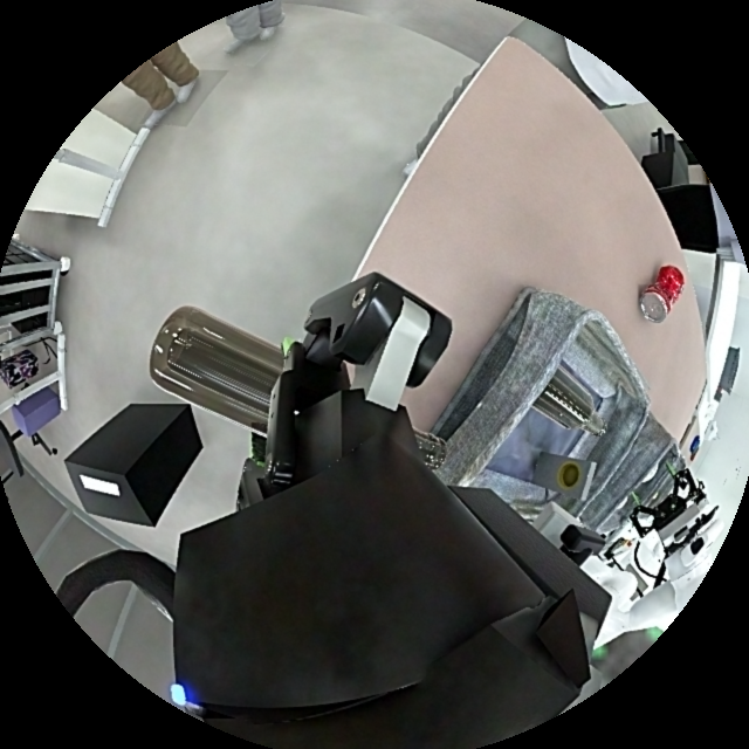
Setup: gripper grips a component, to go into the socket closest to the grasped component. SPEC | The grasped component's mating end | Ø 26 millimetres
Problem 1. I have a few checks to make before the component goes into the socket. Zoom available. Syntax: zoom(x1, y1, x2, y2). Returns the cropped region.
zoom(420, 330, 660, 570)
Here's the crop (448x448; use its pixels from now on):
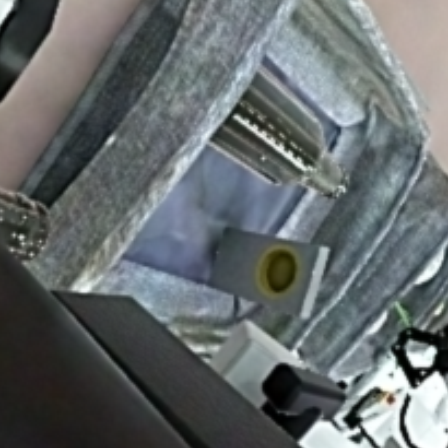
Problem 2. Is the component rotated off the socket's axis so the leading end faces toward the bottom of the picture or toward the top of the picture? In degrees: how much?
Can't tell exactly from this view: somewhere between 4° up and 25° down. I'd look again from closer, or from another side.
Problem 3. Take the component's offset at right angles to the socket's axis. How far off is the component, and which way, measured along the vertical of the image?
7.2 mm toward the bottom
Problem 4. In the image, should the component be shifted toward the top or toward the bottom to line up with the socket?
Toward the top
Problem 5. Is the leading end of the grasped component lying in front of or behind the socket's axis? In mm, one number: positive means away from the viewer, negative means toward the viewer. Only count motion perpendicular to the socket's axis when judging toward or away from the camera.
-0.2
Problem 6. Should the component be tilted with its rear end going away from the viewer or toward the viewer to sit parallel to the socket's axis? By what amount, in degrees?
Unclear from this view: probably between 12° toward and 17° away. A closer look or another angle would help.
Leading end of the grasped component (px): (30, 233)
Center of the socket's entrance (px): (277, 271)
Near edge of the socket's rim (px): (295, 273)
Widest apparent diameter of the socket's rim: 45 px
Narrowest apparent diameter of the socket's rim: 35 px
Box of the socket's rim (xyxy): [259, 249, 296, 293]
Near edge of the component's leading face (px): (50, 239)
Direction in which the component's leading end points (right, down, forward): [0.85, 0.40, 0.33]
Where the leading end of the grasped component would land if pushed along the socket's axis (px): (275, 282)
